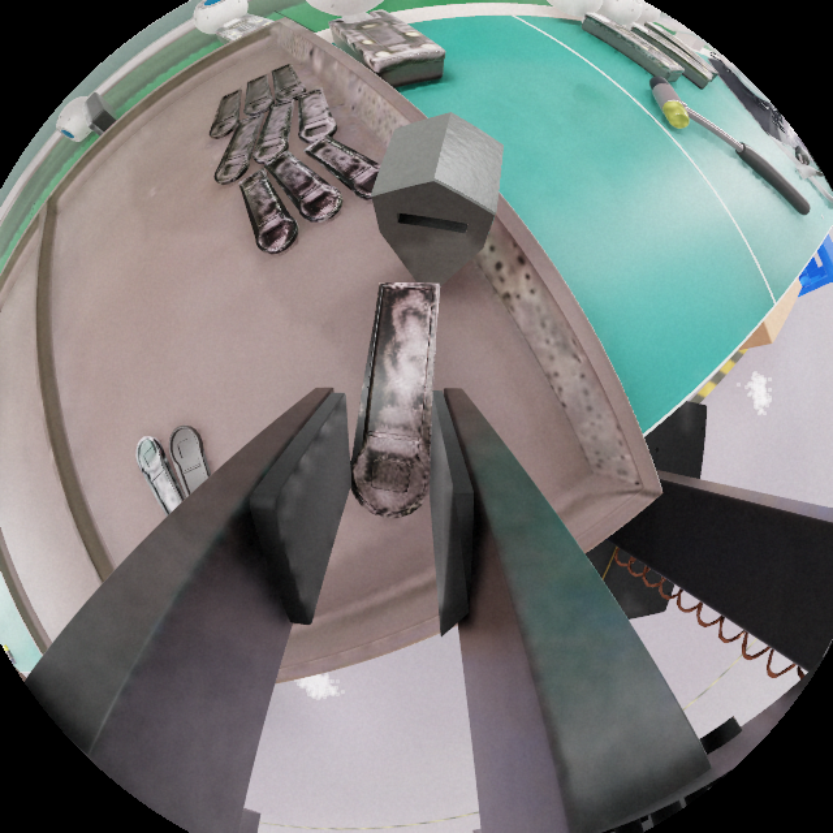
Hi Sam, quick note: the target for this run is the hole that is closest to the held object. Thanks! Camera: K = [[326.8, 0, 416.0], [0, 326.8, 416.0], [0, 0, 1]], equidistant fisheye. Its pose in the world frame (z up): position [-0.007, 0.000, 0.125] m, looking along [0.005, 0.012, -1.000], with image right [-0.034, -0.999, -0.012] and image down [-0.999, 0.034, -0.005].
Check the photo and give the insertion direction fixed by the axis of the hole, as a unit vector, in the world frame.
[0.98, -0.22, 0.00]
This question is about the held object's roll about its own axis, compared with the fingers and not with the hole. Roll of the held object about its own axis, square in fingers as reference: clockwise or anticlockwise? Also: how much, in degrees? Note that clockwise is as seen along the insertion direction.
anticlockwise, 11°
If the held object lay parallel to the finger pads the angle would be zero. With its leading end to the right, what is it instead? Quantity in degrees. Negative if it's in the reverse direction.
5
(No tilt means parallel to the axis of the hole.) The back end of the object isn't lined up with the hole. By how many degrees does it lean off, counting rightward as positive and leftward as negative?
+5°
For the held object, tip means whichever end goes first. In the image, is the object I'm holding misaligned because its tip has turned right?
No
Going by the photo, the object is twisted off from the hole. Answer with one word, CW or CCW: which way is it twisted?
CCW
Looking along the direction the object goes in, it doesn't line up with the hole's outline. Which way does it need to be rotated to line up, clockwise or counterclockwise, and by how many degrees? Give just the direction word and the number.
clockwise 9
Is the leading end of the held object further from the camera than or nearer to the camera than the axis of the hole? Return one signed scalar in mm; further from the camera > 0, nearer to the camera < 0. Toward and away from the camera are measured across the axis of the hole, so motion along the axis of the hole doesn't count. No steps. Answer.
8.3
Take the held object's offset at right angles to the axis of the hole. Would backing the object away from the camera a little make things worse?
Yes
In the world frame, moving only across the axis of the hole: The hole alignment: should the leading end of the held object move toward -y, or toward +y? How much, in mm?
-y, 2.7 mm
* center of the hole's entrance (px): [431, 222]
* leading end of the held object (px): [409, 284]
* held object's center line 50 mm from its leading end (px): [388, 492]
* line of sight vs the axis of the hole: 56°
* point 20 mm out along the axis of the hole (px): [415, 298]
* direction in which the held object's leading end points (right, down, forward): [0.10, -1.00, -0.01]
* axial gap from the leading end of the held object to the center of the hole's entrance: 13.6 mm
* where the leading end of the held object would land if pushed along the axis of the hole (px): [419, 238]
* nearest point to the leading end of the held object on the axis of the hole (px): [421, 271]
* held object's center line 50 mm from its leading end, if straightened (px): [369, 490]
